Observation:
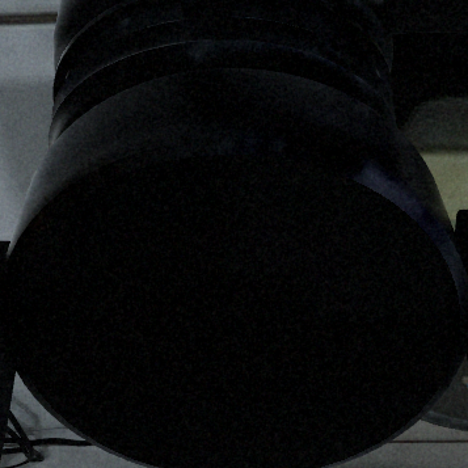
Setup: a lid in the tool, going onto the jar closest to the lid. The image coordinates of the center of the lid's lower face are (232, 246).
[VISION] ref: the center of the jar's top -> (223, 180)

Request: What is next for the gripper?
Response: Tilt the lid's rear end 19 deg away from the viewer, pivoting on its leading end. Then slide it straight on.
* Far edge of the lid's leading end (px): (234, 390)
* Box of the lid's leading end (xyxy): [23, 66, 443, 389]
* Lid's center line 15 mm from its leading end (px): (234, 325)
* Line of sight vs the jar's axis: 58 deg
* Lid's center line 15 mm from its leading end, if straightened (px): (234, 345)
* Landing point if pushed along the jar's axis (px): (231, 177)
